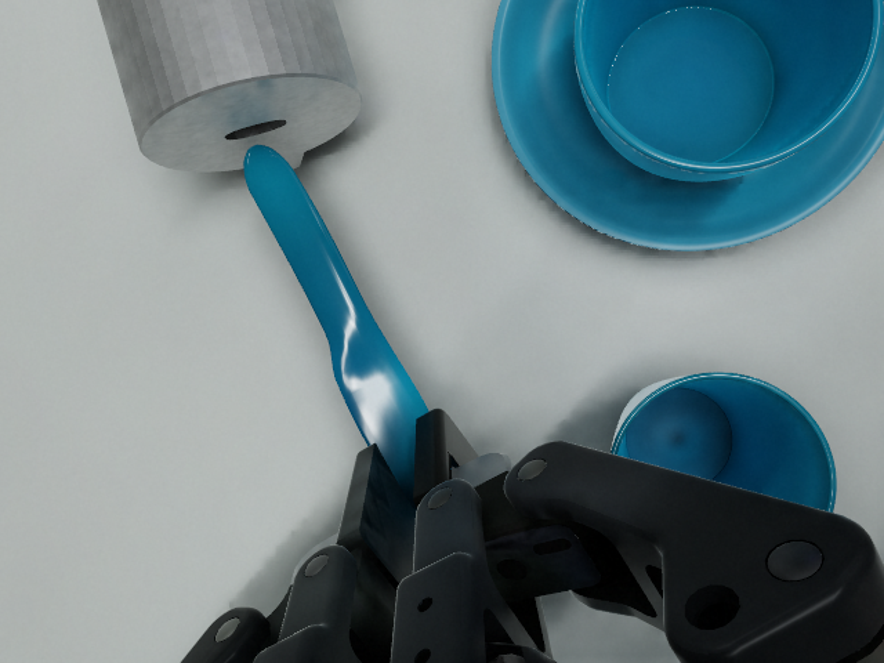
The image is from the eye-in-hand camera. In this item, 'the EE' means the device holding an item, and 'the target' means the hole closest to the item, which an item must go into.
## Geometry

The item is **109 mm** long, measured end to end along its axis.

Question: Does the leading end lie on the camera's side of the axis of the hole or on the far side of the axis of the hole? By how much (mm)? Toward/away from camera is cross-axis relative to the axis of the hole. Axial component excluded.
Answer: 4.6 mm to the far side
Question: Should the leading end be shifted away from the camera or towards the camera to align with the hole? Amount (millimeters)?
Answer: 4.6 mm towards
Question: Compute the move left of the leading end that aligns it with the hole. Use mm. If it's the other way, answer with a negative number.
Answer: -1.7
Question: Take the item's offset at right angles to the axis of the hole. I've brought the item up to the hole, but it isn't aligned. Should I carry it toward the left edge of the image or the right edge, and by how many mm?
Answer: The right edge, 1.7 mm
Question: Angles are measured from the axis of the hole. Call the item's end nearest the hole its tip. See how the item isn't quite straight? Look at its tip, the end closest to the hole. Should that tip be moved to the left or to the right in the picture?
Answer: Right
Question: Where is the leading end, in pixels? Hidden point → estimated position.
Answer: (253, 147)
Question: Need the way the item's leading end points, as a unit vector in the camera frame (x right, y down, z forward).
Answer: [-0.47, -0.88, 0.01]
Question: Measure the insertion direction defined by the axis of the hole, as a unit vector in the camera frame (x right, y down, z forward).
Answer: [-0.29, -0.96, 0.04]
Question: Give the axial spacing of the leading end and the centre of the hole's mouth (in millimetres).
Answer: 2.3
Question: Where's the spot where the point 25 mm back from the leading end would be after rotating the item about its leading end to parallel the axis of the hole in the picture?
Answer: (282, 246)
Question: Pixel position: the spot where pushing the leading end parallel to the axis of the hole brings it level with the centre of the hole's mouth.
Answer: (250, 138)
